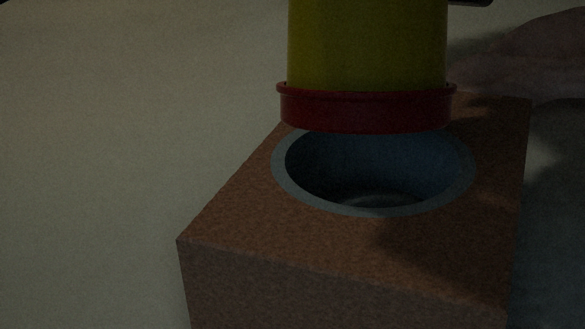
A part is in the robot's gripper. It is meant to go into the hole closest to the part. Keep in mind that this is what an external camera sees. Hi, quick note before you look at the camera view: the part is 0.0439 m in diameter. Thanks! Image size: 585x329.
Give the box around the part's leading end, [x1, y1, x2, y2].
[280, 110, 450, 135]
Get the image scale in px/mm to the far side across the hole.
1.9
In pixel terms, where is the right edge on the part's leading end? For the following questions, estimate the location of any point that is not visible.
[450, 122]
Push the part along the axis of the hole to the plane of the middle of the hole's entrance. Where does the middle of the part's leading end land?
[363, 157]
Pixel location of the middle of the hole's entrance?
[371, 158]
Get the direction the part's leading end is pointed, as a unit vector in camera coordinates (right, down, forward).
[0.00, 0.98, 0.22]
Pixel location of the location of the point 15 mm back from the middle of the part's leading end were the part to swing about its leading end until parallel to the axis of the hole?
[365, 64]
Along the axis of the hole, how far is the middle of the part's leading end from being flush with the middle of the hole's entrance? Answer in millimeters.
10.4 mm
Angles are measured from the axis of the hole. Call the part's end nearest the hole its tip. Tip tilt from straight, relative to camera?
18° toward the camera.
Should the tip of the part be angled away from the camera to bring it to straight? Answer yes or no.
yes
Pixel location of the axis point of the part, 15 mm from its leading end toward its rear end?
[365, 60]
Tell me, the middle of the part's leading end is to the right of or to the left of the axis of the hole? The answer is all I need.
Left
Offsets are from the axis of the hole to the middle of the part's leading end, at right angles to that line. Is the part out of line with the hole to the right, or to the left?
left
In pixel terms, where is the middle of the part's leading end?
[364, 121]
